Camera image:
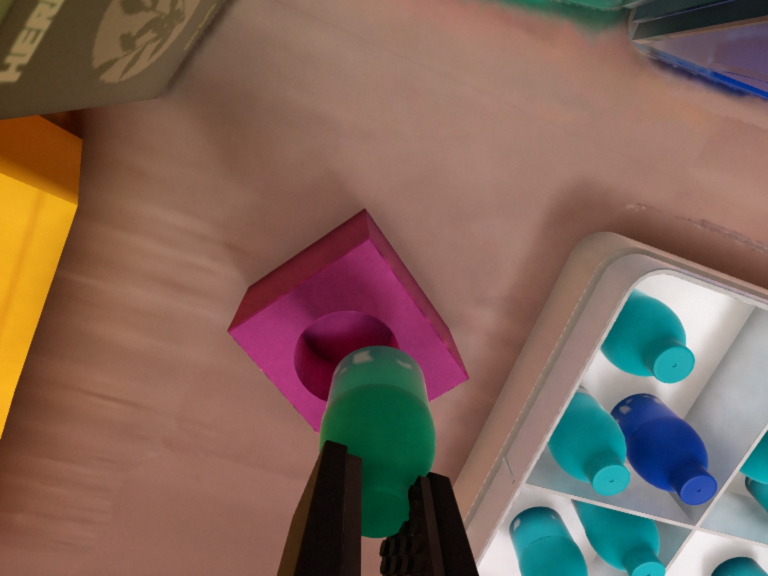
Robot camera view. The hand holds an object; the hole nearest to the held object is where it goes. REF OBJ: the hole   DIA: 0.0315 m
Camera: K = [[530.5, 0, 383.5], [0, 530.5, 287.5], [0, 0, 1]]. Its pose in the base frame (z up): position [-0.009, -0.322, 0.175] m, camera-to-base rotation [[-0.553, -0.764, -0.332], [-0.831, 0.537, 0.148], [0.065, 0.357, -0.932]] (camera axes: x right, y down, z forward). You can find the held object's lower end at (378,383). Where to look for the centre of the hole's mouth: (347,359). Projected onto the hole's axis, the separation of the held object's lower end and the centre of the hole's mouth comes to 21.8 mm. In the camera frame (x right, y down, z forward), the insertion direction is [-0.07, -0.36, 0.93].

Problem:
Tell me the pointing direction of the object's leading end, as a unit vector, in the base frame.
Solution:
[0.04, -0.10, -0.99]
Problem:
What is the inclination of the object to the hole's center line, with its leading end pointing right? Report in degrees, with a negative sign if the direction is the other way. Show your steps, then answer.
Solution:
Leading end at (378,383)
30 mm back along its center line: (376,471)
If it were straight, that would be at (386,461)
The difference has a component of 10.0 px left
At about 4.92 px/mm, that's 10.0 / 4.92 = 2.0 mm
Its back end leans asin(2.0 / 30) = 4° that way, so its leading end points right
Answer: 4
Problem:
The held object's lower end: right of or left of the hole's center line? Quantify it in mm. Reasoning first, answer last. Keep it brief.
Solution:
Leading end at (378,383), hole at (347,359)
Gap along the axis ≈ 21.8 mm
Pushed straight in, it lands at (374,344)
Its miss has a component of 27.4 px right
Scale that way ≈ 3.4 px/mm
Offset = 27.4 / 3.4 = 8.1 mm
Answer: 8.1 mm right
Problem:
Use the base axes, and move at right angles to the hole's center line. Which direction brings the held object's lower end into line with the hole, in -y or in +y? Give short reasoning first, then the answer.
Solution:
Move right ≈ -8.1 mm, along [-0.53, -0.85, 0.00]
Move away from the camera ≈ 4.6 mm, along [-0.85, 0.53, 0.00]
y: -8.1 × -0.85 + 4.6 × 0.53 = 9.3 mm
Answer: +y
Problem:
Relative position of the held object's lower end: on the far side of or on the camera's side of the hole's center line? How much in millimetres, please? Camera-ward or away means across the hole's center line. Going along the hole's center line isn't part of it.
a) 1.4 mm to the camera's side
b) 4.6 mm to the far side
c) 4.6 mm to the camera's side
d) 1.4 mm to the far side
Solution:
c
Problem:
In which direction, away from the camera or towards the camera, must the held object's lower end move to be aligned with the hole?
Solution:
Away
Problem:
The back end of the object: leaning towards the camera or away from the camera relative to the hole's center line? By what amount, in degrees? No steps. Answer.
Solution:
5° away
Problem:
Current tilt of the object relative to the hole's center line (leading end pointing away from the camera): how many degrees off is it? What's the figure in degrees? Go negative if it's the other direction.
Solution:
-5
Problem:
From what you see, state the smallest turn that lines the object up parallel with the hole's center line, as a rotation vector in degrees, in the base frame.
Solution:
[6, 2, 0]
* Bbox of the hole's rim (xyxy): [293, 310, 400, 405]
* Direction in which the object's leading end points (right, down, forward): [0.00, -0.44, 0.90]
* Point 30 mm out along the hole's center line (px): (347,419)
